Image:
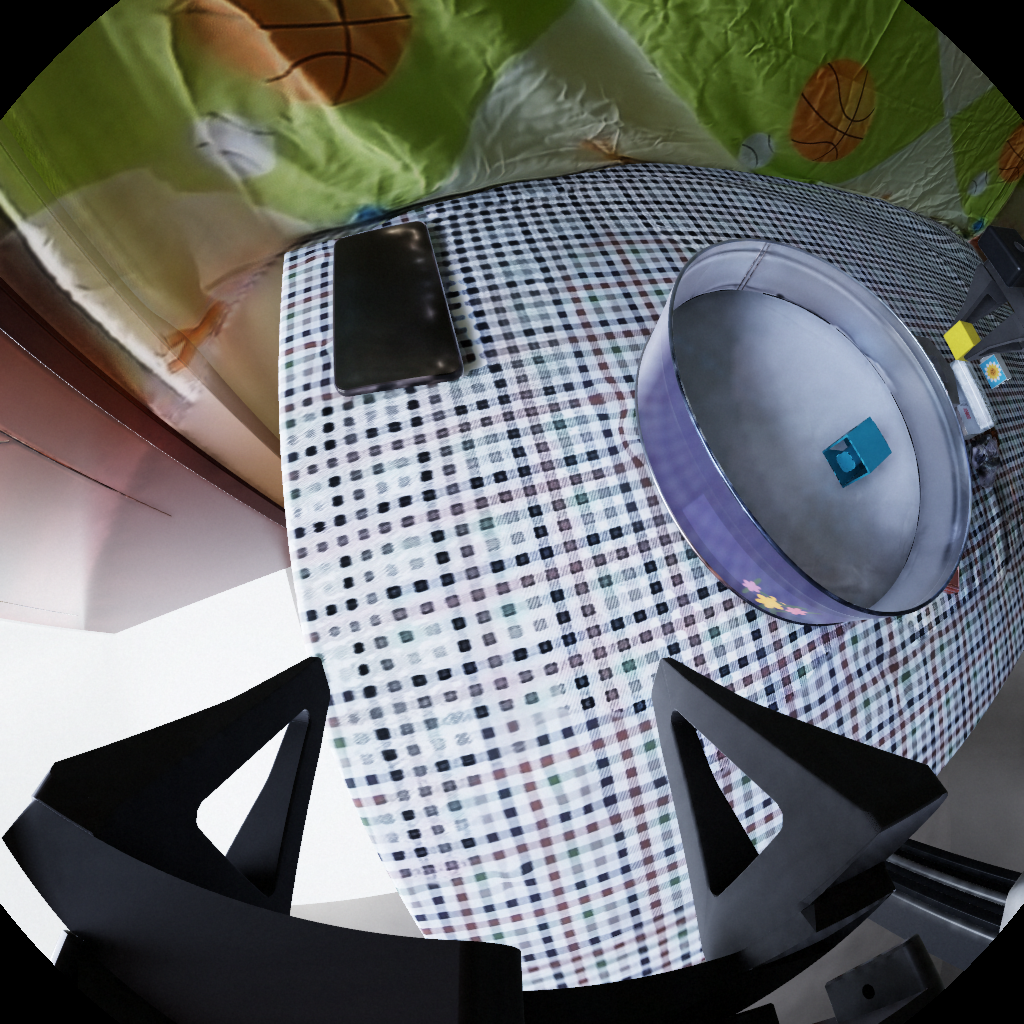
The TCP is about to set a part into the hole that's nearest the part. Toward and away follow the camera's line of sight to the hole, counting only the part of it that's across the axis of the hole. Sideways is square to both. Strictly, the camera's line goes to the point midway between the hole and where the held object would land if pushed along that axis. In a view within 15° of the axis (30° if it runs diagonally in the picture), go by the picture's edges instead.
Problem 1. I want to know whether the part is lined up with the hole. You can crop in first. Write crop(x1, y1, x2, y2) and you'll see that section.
crop(890, 310, 990, 410)
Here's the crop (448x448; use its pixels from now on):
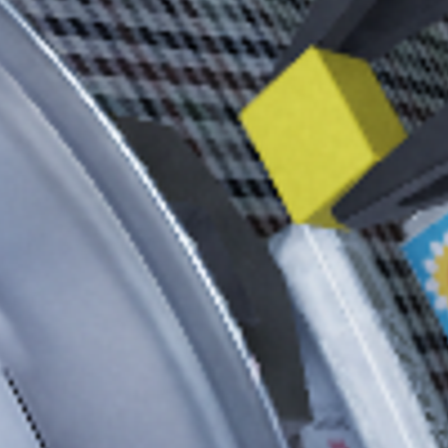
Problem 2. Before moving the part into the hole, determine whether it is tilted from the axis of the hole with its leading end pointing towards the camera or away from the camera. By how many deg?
3° away
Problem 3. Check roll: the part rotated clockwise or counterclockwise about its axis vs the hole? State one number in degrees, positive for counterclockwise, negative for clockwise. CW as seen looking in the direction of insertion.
0
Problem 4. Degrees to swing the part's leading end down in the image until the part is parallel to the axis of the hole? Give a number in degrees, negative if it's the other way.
-1
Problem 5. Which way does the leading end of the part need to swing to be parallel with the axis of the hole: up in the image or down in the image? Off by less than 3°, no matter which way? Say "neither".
neither
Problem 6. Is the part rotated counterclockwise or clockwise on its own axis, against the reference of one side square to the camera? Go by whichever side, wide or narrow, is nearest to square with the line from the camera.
Clockwise
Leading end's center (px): (293, 174)
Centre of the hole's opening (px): (204, 261)
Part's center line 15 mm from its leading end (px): (336, 137)
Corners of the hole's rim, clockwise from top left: (143, 196), (205, 206), (262, 326), (203, 319)
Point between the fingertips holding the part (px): (307, 159)
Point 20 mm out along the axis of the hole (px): (262, 216)
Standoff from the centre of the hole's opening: 32.7 mm
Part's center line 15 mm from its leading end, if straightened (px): (338, 138)
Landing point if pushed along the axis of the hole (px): (198, 249)
